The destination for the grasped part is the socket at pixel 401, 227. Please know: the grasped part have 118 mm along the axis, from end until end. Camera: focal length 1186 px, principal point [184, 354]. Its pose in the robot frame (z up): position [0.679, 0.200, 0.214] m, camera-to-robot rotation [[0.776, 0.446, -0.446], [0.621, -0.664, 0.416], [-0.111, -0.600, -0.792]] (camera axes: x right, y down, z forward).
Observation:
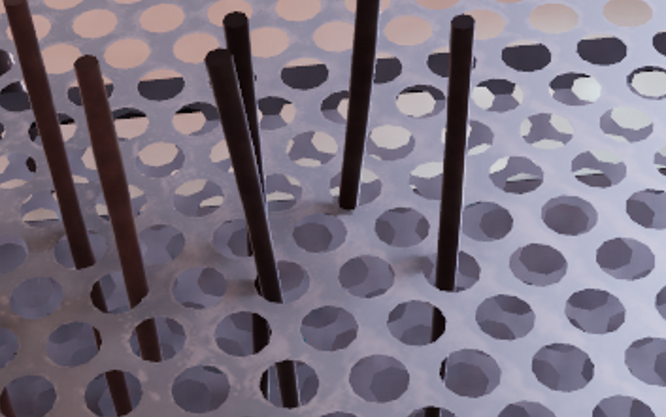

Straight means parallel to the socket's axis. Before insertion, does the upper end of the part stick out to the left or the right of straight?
right
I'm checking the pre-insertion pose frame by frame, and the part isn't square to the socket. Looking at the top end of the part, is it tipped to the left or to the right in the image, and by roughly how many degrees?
To the right, about 1.9°
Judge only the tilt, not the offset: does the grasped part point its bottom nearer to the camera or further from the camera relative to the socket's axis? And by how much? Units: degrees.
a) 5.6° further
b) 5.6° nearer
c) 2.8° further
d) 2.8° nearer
c
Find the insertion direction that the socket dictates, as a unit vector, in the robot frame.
[0.00, 0.00, -1.00]
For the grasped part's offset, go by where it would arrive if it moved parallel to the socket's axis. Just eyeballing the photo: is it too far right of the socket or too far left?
It's too far left.
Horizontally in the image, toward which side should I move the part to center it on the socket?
The right.
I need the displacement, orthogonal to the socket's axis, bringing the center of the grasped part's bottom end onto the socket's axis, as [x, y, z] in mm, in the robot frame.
[8.9, 0.8, 0.0]
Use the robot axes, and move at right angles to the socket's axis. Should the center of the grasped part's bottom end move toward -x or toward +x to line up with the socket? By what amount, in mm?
9 mm +x
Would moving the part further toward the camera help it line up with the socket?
Yes
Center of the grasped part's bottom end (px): [348, 203]
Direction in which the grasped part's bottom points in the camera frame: [0.08, 0.56, 0.82]
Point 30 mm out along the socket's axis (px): [410, 64]
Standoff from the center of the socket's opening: 1 mm
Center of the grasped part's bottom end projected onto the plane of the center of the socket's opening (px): [348, 207]
